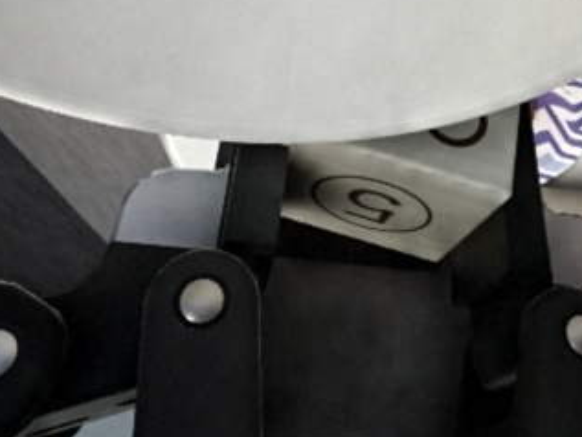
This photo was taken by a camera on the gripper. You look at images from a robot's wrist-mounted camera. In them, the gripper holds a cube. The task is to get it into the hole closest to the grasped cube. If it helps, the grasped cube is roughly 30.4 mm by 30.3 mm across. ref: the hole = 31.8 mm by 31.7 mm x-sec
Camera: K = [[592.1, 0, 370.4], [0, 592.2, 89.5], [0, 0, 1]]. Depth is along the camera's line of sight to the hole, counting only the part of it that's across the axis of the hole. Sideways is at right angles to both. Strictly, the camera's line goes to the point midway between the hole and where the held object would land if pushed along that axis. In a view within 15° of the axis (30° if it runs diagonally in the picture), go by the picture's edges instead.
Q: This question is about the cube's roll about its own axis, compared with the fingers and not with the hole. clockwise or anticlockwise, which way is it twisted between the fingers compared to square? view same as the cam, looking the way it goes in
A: clockwise
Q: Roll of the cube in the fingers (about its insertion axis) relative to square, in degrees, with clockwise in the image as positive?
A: 10°
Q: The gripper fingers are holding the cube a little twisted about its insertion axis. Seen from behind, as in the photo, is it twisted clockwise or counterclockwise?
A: Clockwise
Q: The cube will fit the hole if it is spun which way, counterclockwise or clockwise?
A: counterclockwise
